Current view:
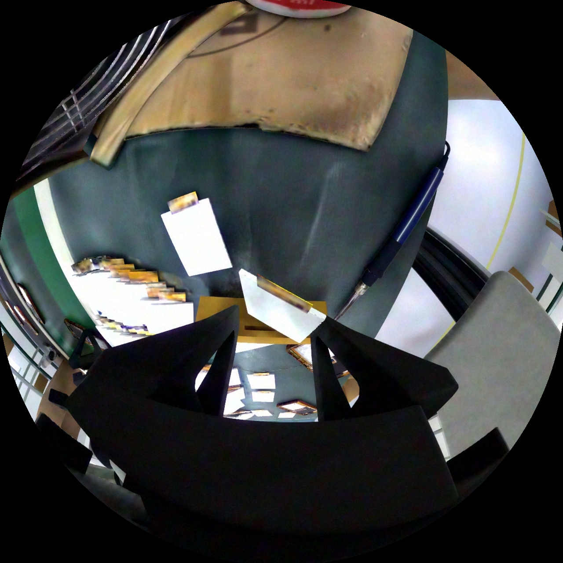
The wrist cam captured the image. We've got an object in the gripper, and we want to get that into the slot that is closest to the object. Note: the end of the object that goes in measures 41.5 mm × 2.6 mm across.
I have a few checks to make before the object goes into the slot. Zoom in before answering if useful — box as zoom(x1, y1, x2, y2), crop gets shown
zoom(210, 240, 340, 370)
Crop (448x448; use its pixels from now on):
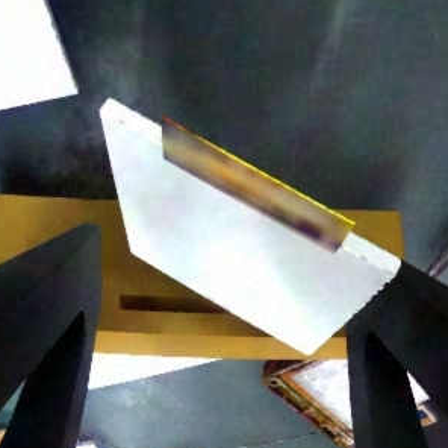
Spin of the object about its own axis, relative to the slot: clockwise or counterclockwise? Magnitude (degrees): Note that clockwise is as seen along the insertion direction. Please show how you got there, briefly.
Across its leading end, its midline runs from (133, 247) to (311, 351)
Matched to the slot, that would run from (117, 296) to (323, 302)
So it's rolled about 30° clockwise
Final answer: clockwise, 30°
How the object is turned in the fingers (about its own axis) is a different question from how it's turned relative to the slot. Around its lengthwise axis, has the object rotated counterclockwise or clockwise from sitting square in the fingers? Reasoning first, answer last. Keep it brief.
Across its leading end, its midline runs from (133, 247) to (311, 351)
Square in the fingers, that would run from (117, 291) to (323, 306)
So it's rolled about 27° clockwise
Final answer: clockwise
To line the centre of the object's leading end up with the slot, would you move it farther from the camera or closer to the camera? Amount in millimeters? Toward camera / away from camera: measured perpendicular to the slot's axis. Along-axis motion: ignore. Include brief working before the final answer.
Leading end at (221, 300), slot at (218, 306)
Gap along the axis ≈ 9.6 mm
Pushed straight in, it lands at (218, 314)
Its miss has a component of 8.3 px closer to the camera
Scale that way ≈ 4.46 px/mm
Offset = 8.3 / 4.46 = 1.9 mm
Final answer: farther, 1.9 mm
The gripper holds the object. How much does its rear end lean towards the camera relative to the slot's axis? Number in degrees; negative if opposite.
6
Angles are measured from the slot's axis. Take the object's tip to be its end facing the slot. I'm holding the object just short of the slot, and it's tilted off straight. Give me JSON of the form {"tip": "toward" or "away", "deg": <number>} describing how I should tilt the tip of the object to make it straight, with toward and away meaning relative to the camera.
{"tip": "toward", "deg": 6}
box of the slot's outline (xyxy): [118, 294, 316, 315]
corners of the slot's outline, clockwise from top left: (119, 294), (316, 300), (316, 315), (118, 309)
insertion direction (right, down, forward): [-0.10, 0.53, 0.85]
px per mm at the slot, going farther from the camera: 4.4
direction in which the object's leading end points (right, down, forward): [-0.09, 0.44, 0.89]
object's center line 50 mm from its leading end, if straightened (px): (245, 179)
